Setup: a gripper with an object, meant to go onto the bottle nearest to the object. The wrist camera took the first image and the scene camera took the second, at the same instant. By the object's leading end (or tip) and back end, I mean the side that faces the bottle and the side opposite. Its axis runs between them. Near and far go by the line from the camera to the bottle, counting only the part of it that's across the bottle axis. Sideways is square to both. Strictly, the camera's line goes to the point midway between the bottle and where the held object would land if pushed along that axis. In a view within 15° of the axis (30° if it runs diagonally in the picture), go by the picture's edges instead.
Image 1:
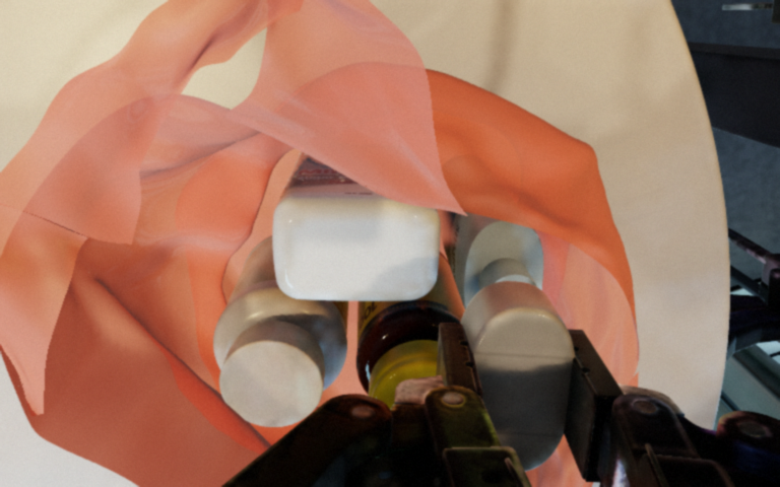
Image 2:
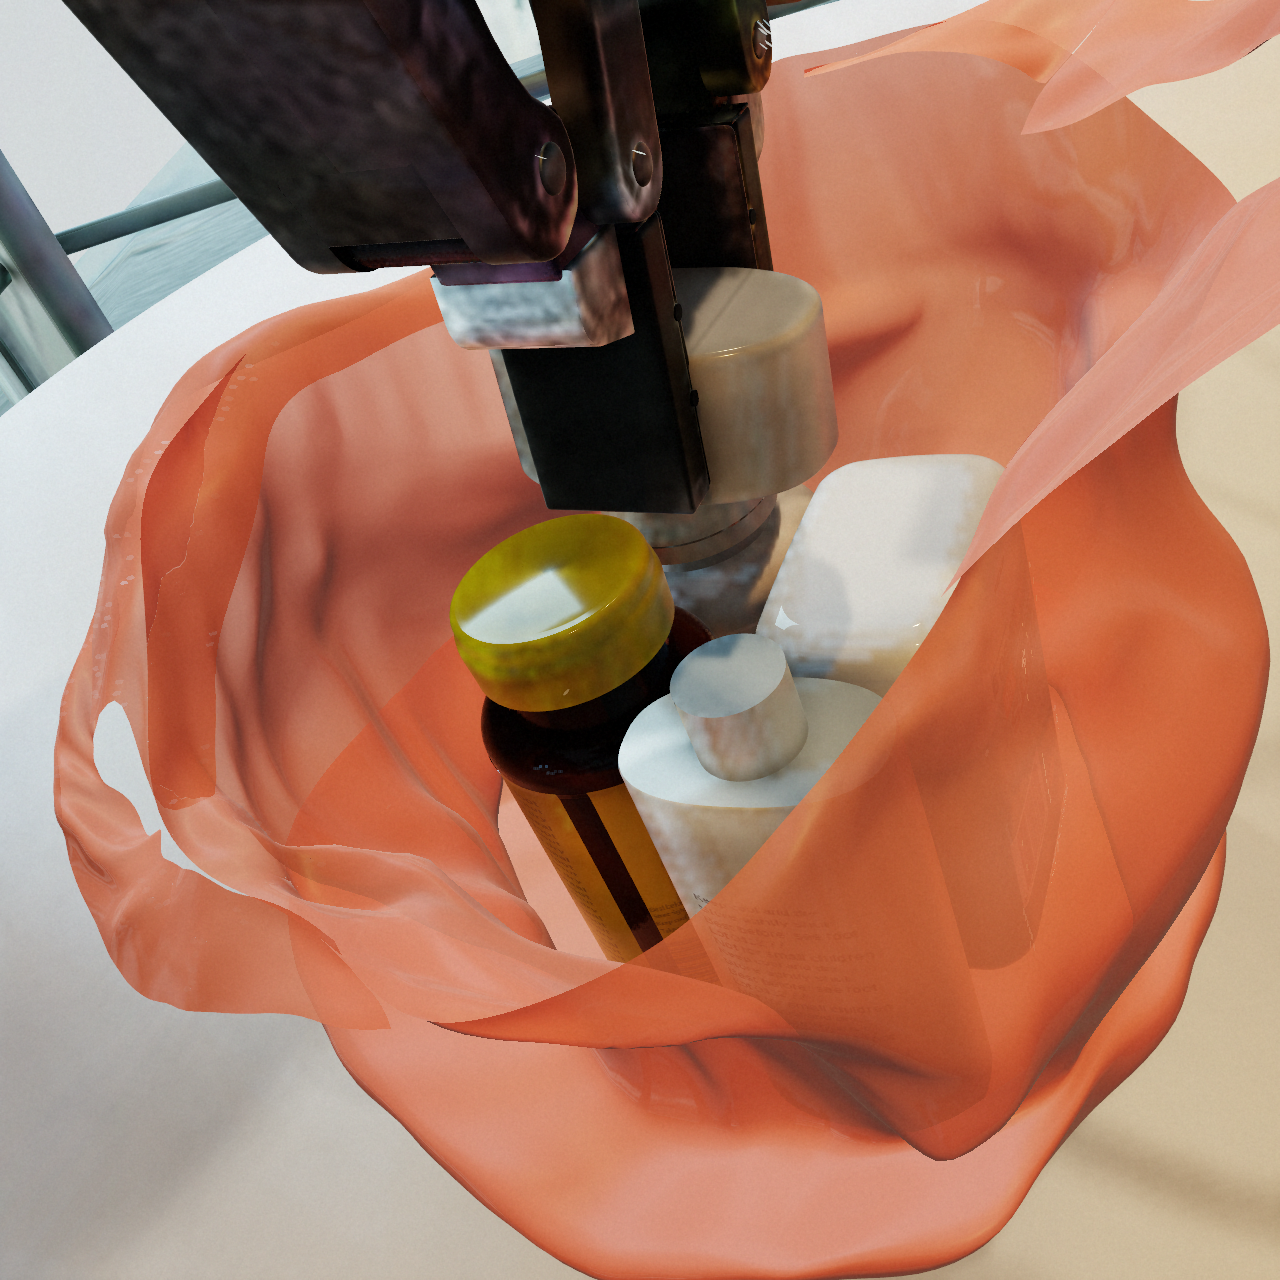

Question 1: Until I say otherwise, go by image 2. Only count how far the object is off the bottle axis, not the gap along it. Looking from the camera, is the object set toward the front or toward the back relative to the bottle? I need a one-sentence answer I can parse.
It is set toward the back.
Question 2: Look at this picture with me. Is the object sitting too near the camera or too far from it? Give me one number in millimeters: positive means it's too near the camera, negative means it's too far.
-9 mm
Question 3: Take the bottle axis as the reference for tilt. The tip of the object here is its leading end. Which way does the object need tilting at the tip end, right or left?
Right
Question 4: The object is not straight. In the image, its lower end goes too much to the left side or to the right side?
left
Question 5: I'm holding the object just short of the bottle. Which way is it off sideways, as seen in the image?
Right.
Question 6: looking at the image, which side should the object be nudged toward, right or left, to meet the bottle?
left
